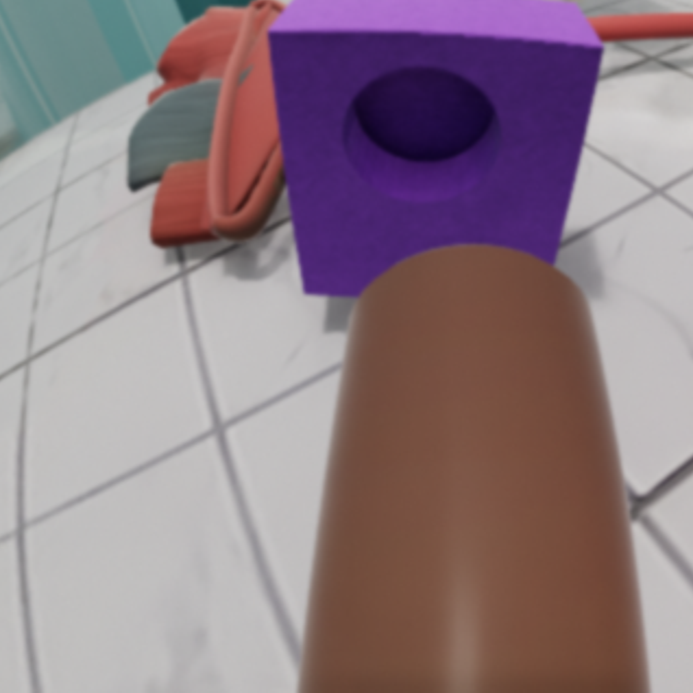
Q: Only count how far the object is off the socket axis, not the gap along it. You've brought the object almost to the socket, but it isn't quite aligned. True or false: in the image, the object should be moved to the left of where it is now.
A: True

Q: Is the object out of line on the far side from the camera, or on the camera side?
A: On the camera side, 4.9 mm.

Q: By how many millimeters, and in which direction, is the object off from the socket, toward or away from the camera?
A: 4.9 mm toward the camera
